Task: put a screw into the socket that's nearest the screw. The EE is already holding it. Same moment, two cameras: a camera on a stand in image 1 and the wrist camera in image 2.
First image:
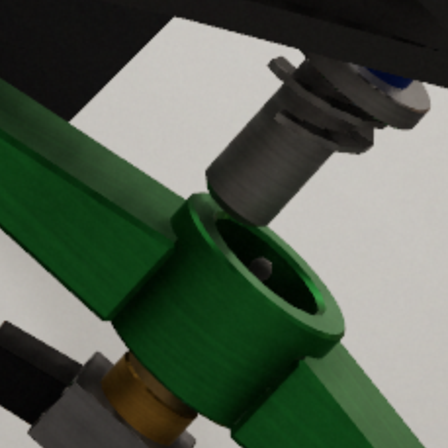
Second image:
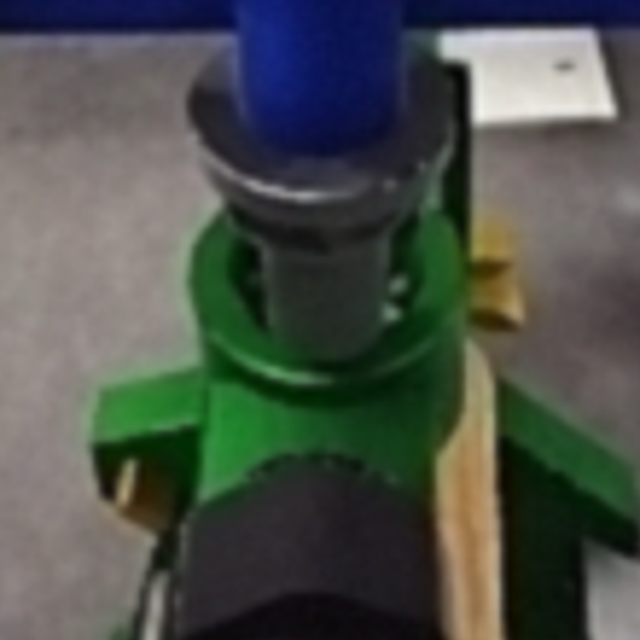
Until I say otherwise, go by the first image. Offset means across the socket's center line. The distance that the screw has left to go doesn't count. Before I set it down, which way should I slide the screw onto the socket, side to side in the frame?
Right
